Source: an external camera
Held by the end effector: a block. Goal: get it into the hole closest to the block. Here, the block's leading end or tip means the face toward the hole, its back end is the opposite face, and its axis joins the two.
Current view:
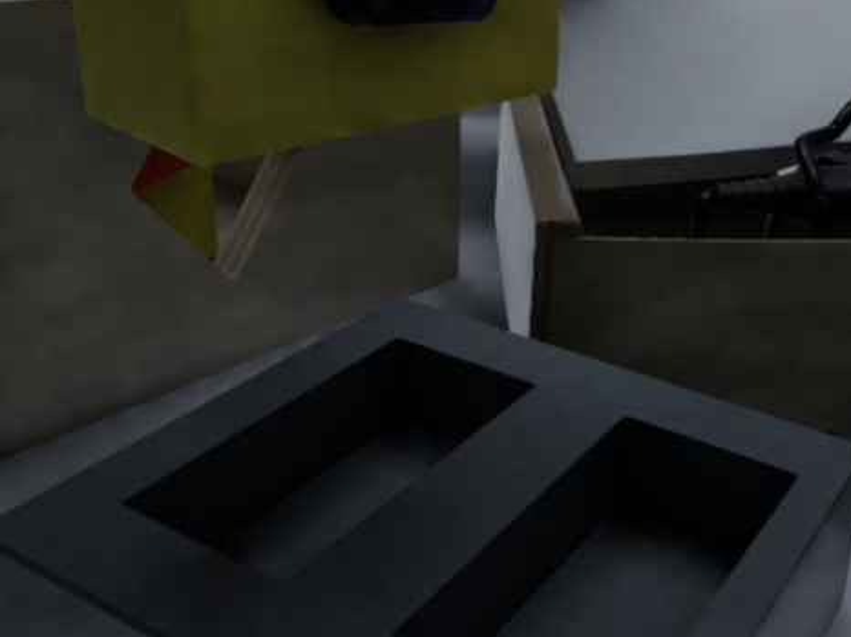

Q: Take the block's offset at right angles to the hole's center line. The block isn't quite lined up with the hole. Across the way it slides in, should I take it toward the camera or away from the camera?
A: toward
